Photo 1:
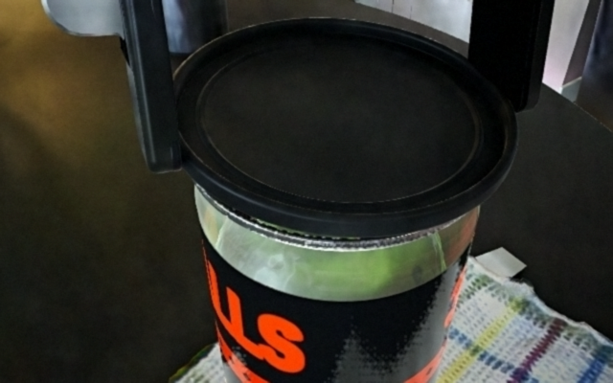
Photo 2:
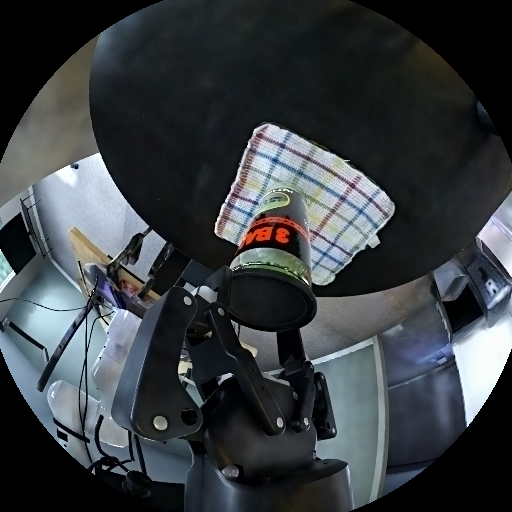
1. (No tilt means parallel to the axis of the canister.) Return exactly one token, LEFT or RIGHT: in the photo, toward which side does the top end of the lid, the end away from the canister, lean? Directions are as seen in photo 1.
RIGHT
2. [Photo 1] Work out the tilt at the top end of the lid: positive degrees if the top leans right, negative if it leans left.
+3°
